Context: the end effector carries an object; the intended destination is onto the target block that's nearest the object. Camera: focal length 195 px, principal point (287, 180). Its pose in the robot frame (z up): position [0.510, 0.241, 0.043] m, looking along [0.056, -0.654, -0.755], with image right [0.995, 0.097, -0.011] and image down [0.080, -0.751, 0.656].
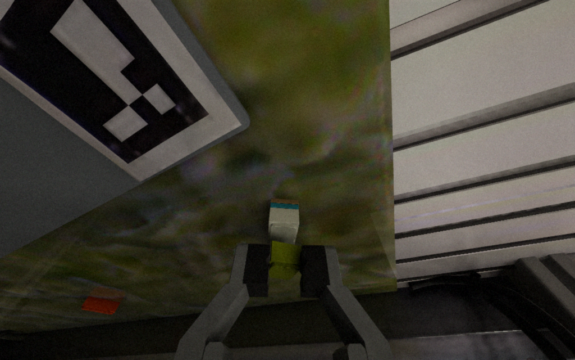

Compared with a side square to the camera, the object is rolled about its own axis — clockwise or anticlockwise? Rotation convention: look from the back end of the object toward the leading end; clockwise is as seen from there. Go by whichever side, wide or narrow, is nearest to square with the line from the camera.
Clockwise

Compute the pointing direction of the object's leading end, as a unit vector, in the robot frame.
[-0.01, 0.04, -1.00]

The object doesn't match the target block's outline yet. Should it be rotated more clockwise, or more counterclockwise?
It should be rotated more counterclockwise.

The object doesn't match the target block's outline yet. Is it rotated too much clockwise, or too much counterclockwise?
It's rotated too much clockwise.

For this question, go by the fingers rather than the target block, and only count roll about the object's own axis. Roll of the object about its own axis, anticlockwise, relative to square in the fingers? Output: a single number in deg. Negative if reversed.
-17

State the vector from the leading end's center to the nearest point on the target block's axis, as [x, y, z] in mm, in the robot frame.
[-0.2, -0.2, 0.0]

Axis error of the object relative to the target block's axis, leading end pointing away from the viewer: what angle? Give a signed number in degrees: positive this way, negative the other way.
-2

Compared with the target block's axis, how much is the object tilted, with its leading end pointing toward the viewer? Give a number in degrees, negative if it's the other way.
2

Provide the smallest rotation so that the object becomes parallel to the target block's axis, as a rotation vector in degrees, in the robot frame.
[-2, -1, 0]

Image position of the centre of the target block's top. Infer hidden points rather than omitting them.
(282, 238)

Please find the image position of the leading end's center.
(282, 250)

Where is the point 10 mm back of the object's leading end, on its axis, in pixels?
(281, 270)

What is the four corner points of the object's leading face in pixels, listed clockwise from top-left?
(272, 240), (302, 246), (290, 259), (263, 254)

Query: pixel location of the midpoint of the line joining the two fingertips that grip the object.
(285, 247)

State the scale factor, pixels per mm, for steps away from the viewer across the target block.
1.0

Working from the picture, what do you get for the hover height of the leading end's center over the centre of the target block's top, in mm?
7

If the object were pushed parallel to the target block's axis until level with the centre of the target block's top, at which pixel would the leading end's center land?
(282, 238)
